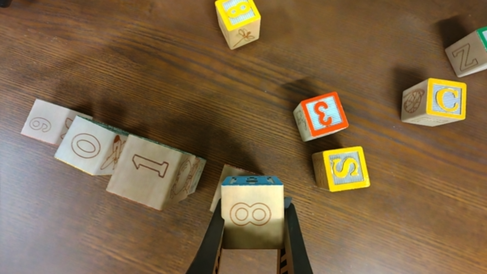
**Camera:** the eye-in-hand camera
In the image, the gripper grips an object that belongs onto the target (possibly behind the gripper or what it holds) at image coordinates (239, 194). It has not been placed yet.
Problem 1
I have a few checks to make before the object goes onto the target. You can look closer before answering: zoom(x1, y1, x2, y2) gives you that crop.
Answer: zoom(170, 124, 320, 274)
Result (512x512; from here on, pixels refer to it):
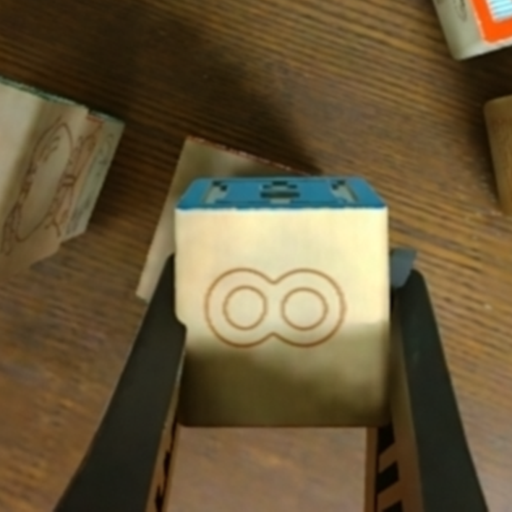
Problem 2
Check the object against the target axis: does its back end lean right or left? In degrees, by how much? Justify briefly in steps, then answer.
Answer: Leading end at [279, 263]
20 mm back along its center line: [281, 297]
If it were straight, that would be at [282, 282]
The difference has a component of 1.6 px left
At about 6.71 px/mm, that's 1.6 / 6.71 = 0.2 mm
Its back end leans asin(0.2 / 20) = 1° that way, so its leading end points right
Final answer: Left, 1 degree
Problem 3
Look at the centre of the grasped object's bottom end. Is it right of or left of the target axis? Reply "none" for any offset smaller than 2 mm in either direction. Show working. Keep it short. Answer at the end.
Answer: Leading end at [279, 263], target at [237, 241]
Gap along the axis ≈ 3.0 mm
Pushed straight on, it lands at [279, 261]
Its miss has a component of 41.7 px right
Scale that way ≈ 5.58 px/mm
Offset = 41.7 / 5.58 = 7.5 mm
Final answer: Right
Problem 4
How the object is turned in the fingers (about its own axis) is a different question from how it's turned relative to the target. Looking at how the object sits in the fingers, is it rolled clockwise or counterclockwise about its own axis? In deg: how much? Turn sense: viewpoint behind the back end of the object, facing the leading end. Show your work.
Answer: Across its leading end, its midline runs from [196, 264] to [364, 263]
Square in the fingers, that would run from [196, 257] to [364, 270]
So it's rolled about 5° counterclockwise
Final answer: Counterclockwise, 5 degrees
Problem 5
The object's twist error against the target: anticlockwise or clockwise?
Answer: The twist error is anticlockwise.
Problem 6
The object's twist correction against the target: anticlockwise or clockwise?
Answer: The twist correction is clockwise.
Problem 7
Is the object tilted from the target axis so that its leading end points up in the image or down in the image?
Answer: Up
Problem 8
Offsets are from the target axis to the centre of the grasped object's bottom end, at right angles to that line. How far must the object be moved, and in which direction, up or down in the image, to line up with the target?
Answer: 3.5 mm up
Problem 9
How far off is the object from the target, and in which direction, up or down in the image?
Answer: 3.5 mm down
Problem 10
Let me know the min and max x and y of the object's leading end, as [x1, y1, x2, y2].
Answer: [195, 177, 365, 350]
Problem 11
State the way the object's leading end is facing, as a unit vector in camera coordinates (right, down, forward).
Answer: [0.03, 0.04, 1.00]
